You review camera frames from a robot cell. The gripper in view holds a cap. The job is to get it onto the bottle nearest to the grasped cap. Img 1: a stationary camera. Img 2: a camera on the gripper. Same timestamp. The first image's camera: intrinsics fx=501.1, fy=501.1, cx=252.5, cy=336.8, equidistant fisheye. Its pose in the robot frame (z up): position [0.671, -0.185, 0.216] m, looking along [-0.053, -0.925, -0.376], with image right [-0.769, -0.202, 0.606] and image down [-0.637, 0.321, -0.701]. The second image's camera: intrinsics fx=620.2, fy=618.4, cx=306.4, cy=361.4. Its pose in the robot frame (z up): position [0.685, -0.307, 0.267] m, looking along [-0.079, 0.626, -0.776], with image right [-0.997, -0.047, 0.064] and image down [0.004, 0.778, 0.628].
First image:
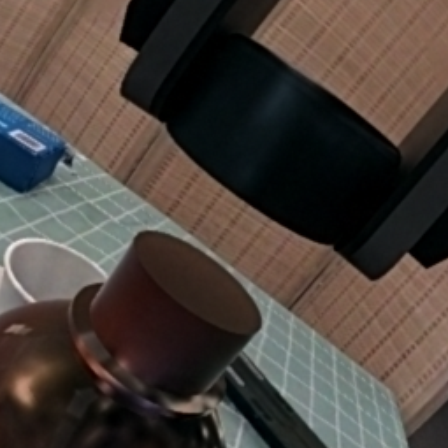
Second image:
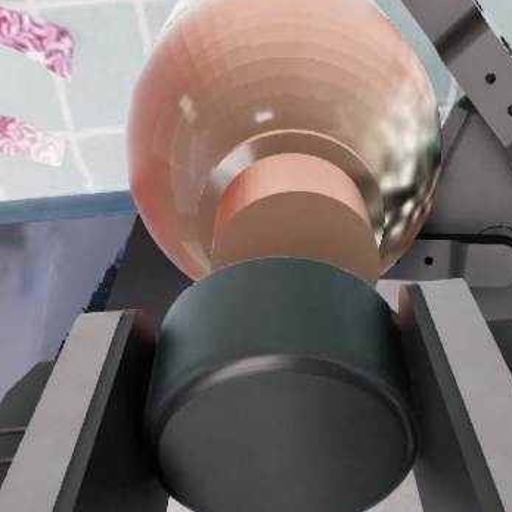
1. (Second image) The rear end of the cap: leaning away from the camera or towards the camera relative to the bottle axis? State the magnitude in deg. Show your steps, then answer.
Leading end at [281, 358]
10 mm back along its center line: [282, 416]
If it were straight, that would be at [284, 412]
The difference has a component of 3.6 px away from the camera
At about 6.32 px/mm, that's 3.6 / 6.32 = 0.6 mm
Its rear end leans asin(0.6 / 10) = 3° that way, so its leading end points towards the camera
=> away, 3°
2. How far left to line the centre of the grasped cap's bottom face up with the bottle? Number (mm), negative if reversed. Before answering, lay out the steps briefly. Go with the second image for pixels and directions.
Leading end at [281, 358], bottle at [296, 271]
Gap along the axis ≈ 18.1 mm
Pushed straight on, it lands at [277, 282]
Its miss has a component of 19.5 px left
Scale that way ≈ 6.75 px/mm
Offset = 19.5 / 6.75 = 2.9 mm
=> -2.9
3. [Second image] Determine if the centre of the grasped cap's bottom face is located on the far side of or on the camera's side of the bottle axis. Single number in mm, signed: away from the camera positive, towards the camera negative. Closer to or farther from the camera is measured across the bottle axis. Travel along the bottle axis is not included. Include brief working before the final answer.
The second image: leading end at [281, 358], bottle at [296, 271]
The first image: leading end at [253, 179], bottle at [200, 279]
Let g be the gap along the axis, d the offset away from the second image's camera, and s the offset to the right in the second image
s ≈ -2.9 mm
In the second image it looks 10.7 mm out along the axis: 0.51 g + 0.86 d + 0.03 s = 10.7
In the first image it looks 16.3 mm out along the axis: 0.94 g - 0.35 d - 0.01 s = 16.3
Solving: g = 18.0 mm, d = 1.9 mm
=> 1.9
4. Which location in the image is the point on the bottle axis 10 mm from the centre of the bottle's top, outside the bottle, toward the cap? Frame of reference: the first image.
[238, 230]
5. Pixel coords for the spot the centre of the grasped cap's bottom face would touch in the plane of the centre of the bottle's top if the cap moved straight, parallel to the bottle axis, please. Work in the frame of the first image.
[183, 270]
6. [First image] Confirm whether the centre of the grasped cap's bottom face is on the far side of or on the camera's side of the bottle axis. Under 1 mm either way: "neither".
camera's side
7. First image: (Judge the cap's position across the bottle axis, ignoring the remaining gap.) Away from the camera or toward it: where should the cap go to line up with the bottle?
Away from it
